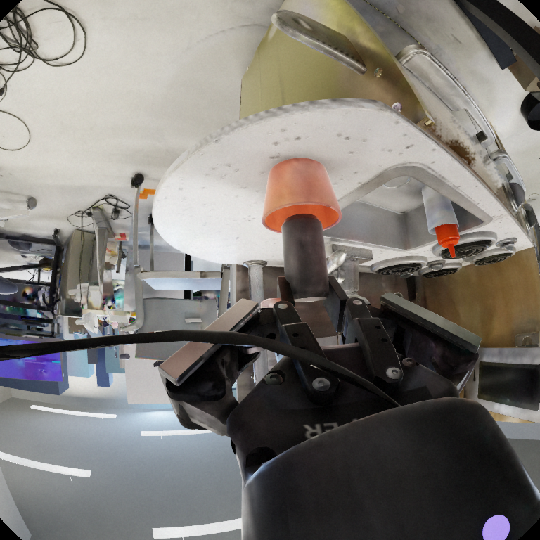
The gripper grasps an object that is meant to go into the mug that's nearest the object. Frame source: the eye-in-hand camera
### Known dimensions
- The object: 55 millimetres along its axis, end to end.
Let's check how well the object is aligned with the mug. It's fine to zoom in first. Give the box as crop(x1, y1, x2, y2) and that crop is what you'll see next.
crop(220, 180, 380, 340)
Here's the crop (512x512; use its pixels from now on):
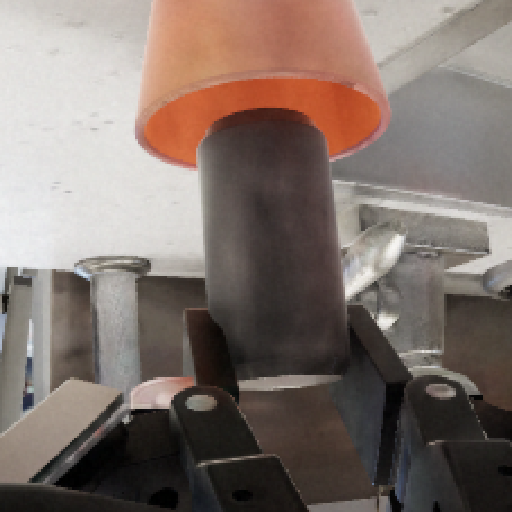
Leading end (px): (260, 131)
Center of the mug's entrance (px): (263, 131)
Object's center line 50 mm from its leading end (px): (281, 359)
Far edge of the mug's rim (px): (266, 171)
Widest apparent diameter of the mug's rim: 237 px
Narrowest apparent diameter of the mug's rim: 92 px
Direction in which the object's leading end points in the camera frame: [-0.05, -0.97, 0.24]
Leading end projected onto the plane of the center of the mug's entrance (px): (259, 125)
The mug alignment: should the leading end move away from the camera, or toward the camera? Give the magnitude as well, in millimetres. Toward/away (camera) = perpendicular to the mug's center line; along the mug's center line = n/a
Away, 3.9 mm
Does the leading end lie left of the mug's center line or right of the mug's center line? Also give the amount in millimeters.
Left, 0.7 mm
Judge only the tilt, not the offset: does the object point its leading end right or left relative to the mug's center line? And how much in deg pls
Left, 1°
